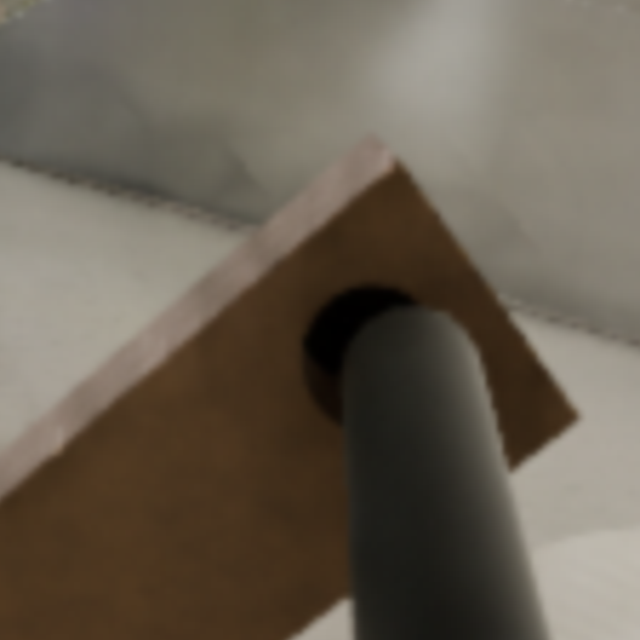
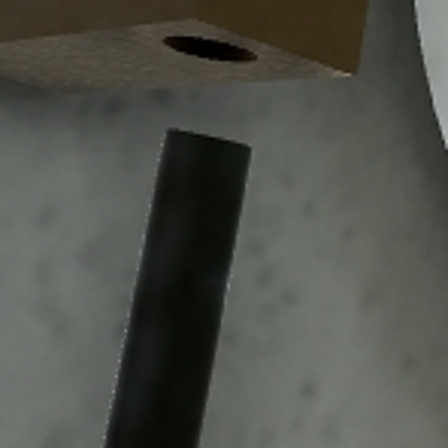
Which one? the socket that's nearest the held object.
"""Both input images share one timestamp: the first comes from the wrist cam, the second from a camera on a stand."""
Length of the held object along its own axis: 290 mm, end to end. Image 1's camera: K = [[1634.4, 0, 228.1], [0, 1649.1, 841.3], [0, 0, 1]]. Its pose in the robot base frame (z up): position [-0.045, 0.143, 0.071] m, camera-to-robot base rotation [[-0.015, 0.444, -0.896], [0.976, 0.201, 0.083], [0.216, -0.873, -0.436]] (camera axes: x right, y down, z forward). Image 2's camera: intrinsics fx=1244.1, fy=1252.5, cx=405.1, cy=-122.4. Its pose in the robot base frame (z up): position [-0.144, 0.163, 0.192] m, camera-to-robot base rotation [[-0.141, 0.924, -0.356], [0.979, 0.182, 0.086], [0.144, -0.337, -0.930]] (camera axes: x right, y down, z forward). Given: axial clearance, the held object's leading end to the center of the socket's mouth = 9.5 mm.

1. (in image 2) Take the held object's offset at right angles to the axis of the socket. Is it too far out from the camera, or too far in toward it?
Too far in toward the camera, 1.2 mm.
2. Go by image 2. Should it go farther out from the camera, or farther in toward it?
Farther out from the camera, 1.2 mm.
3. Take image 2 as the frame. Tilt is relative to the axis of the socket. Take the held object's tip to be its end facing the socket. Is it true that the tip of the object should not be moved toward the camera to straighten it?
Yes
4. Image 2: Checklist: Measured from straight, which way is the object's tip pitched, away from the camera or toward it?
The tip is pitched 8° toward the camera.
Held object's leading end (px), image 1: x=410, y=376
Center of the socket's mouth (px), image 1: x=372, y=361
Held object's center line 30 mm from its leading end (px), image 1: x=432, y=548
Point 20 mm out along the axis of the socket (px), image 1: x=391, y=417
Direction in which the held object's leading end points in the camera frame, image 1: [0.05, -0.55, 0.83]
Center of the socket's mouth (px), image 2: x=210, y=49
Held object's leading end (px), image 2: x=210, y=134
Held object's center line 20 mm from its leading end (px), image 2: x=172, y=323
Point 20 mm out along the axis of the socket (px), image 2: x=174, y=229
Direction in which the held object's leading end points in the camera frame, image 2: [0.17, -0.96, 0.23]
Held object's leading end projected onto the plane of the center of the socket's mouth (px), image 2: x=226, y=50
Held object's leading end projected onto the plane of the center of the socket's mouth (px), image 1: x=400, y=352
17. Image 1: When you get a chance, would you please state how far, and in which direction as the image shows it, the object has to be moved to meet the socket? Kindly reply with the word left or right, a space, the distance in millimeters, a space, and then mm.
left 2.1 mm
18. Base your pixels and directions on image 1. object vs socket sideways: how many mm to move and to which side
2.1 mm, left
